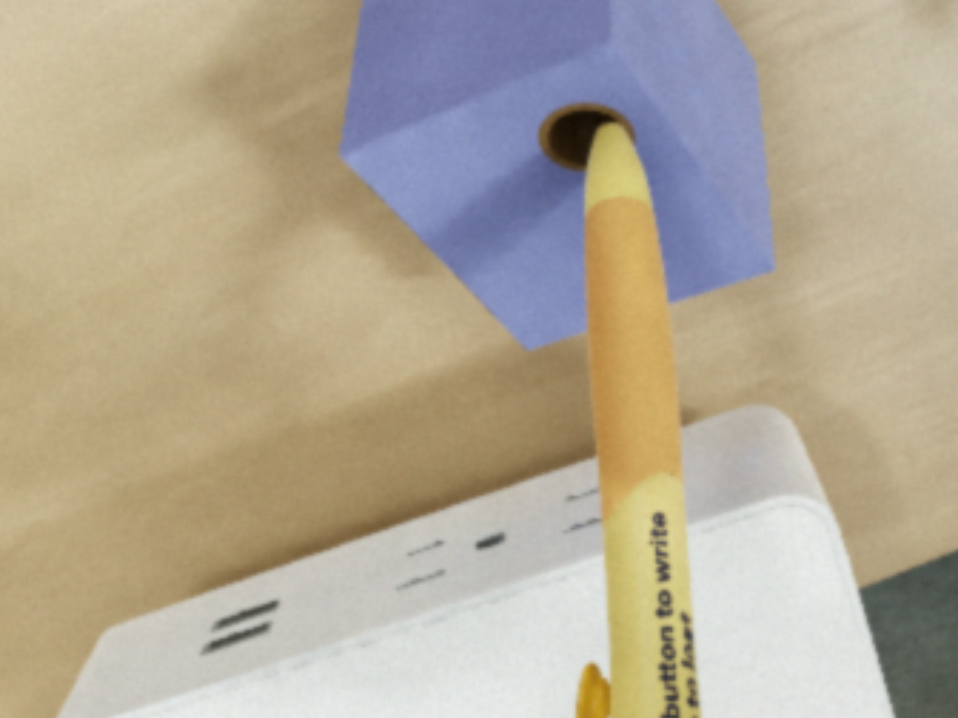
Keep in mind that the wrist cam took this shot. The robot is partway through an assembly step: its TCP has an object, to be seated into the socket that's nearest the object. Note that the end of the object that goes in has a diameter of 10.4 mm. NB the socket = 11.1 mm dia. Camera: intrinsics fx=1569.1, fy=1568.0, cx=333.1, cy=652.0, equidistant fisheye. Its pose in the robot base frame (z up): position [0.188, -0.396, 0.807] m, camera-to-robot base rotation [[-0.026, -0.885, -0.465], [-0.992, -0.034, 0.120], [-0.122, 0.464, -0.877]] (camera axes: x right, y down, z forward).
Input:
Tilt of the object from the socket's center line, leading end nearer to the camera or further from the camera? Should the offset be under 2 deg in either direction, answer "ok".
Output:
nearer
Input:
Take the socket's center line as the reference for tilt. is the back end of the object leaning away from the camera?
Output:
yes
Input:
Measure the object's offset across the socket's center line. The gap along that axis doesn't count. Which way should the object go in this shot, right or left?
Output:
It should go left.
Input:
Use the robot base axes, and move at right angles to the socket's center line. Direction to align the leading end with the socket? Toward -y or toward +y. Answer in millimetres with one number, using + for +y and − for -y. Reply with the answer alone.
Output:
+3.3
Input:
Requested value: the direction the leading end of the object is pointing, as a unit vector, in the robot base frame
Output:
[0.62, 0.05, -0.79]
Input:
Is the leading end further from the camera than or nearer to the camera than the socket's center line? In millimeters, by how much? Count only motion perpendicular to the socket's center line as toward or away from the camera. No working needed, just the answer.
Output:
2.9 mm nearer
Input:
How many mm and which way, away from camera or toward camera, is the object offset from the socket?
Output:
2.9 mm toward the camera.
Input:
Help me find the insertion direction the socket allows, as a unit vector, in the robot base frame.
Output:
[0.58, -0.02, -0.82]
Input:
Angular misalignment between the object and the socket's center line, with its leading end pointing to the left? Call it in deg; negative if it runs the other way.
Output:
+4
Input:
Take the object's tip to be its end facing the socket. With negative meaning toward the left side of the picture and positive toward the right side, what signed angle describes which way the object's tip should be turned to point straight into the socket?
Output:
+4°
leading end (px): (610, 131)
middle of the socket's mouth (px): (586, 138)
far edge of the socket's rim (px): (586, 165)
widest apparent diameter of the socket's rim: 78 px
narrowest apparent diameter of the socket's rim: 55 px
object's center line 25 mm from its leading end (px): (623, 270)
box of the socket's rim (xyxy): [547, 109, 625, 165]
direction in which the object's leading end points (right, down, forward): [0.03, -0.91, 0.41]
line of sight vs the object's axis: 47 deg
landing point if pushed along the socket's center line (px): (610, 123)
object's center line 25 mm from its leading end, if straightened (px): (611, 263)
